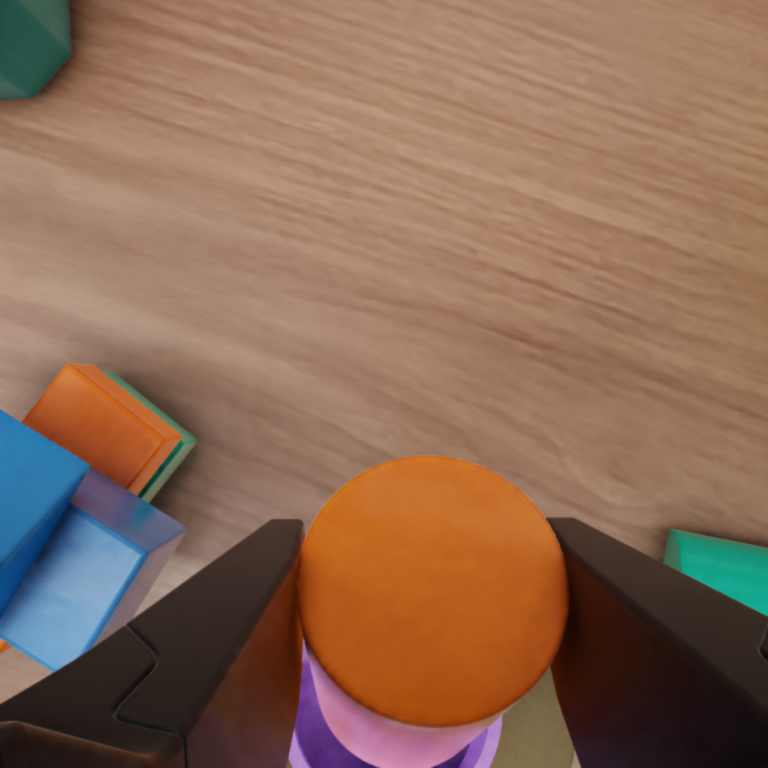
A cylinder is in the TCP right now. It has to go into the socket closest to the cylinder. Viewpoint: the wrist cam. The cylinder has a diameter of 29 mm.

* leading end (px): (403, 676)
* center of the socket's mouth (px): (391, 705)
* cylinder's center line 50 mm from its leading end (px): (426, 603)
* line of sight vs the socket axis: 5 degrees
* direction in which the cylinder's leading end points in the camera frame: [-0.03, 0.46, 0.89]
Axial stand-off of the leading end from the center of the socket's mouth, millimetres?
Can't tell exactly from nearly end-on: roughly 0 to 10 mm. A side view would help.
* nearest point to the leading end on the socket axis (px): (394, 704)
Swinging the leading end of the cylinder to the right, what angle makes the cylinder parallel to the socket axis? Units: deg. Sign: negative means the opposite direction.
-2
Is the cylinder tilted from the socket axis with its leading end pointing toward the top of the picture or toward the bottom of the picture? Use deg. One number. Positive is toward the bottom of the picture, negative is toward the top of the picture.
+6
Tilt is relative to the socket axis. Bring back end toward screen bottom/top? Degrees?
Toward screen bottom, 6°
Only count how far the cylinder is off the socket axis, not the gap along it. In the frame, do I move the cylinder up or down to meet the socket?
down
